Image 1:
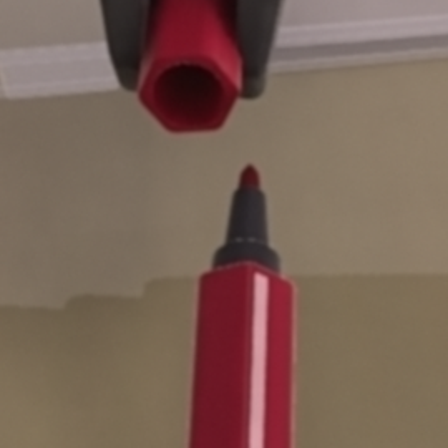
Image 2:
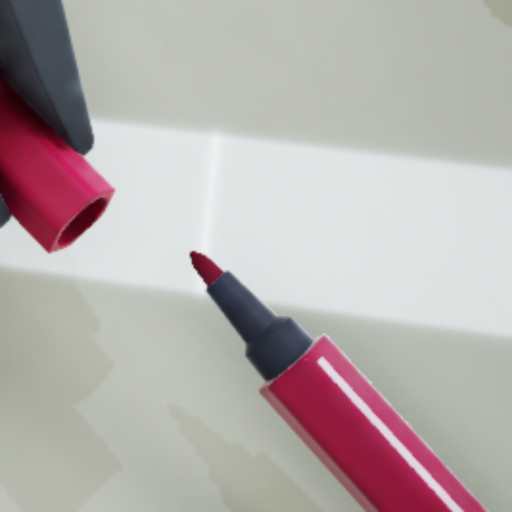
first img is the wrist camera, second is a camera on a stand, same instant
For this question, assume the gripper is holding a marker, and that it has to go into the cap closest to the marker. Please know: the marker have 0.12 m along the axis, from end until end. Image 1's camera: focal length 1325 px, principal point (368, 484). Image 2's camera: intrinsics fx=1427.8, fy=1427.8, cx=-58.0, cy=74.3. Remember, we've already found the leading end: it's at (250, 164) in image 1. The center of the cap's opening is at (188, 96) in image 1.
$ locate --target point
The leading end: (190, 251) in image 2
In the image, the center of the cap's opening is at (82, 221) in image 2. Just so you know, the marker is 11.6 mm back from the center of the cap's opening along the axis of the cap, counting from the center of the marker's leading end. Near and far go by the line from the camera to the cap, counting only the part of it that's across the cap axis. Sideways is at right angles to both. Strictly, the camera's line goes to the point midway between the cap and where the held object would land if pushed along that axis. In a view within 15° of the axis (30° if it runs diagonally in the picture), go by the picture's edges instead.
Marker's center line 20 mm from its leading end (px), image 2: (305, 377)
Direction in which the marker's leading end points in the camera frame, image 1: [-0.02, -0.87, 0.49]
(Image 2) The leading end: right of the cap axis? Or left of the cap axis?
Right
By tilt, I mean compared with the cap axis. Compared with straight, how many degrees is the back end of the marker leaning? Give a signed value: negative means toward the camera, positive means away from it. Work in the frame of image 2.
+11°
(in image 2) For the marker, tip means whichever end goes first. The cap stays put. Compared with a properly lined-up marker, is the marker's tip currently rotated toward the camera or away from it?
The tip is rotated 11° toward the camera.
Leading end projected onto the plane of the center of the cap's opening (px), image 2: (124, 185)
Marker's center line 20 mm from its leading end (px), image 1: (244, 313)
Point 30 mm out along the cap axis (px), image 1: (174, 269)
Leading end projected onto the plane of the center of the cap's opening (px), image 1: (251, 102)
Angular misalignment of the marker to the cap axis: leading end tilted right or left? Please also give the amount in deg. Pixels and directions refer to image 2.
3° right
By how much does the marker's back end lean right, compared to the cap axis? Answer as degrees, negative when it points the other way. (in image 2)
-3
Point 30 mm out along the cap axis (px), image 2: (259, 402)
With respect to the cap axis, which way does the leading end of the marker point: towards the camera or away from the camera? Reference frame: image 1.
Towards
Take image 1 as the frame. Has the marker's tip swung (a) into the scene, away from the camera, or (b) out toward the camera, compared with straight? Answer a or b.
b
